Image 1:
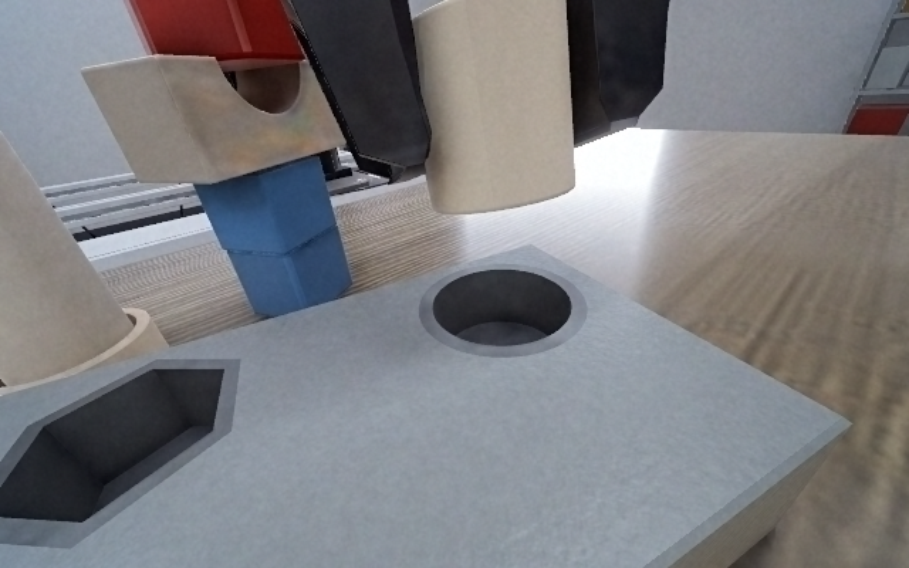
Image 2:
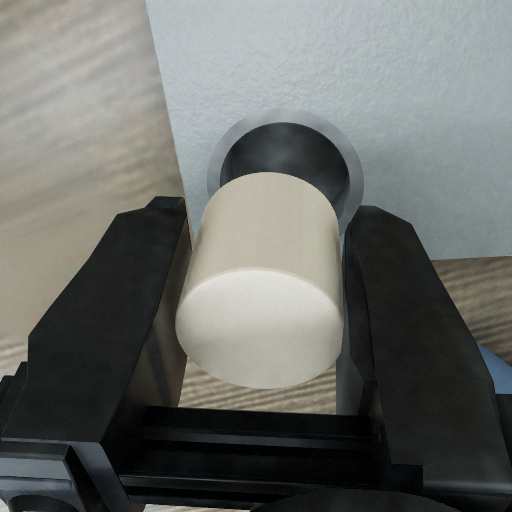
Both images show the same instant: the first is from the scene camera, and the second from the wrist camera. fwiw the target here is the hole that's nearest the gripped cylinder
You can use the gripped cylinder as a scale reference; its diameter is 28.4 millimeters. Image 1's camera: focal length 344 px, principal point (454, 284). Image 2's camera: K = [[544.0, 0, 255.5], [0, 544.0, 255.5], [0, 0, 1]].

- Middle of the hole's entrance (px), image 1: (500, 301)
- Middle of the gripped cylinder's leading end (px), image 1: (501, 197)
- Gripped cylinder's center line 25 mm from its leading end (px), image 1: (482, 55)
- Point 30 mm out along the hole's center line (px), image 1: (497, 171)
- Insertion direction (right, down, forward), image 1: [0.08, 0.86, 0.50]
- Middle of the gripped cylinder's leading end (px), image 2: (269, 230)
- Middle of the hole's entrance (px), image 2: (283, 187)
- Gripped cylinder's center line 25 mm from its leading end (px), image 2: (261, 315)
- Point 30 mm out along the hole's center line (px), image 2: (270, 241)
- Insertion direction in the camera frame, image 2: [0.13, -0.47, 0.87]
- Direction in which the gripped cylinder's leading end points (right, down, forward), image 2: [0.08, -0.62, 0.78]
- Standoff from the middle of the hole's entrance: 25 mm
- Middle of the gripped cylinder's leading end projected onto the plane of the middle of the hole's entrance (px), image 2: (280, 187)
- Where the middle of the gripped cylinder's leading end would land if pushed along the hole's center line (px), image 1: (503, 300)
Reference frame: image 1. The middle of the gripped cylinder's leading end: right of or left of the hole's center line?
Right
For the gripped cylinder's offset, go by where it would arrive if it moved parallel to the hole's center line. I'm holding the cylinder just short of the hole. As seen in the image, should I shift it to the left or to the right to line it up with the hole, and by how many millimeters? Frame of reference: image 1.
To the left, 1 mm
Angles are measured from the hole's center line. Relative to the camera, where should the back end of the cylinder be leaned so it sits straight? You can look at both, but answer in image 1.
Toward the camera
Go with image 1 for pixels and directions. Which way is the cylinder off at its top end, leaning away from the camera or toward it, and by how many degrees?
Away from the camera, 8°
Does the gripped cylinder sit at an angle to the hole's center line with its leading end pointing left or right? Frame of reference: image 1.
Right
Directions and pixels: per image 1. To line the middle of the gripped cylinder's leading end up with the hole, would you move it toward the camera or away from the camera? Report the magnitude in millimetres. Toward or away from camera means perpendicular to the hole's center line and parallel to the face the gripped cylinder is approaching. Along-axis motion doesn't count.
0 mm
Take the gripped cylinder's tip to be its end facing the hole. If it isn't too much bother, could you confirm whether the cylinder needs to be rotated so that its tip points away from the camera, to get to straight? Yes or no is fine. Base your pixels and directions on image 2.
Yes
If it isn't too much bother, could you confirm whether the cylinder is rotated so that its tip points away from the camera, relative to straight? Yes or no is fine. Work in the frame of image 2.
No
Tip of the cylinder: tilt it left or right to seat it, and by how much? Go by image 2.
Right by 5°
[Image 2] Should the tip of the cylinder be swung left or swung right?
It should be swung right.
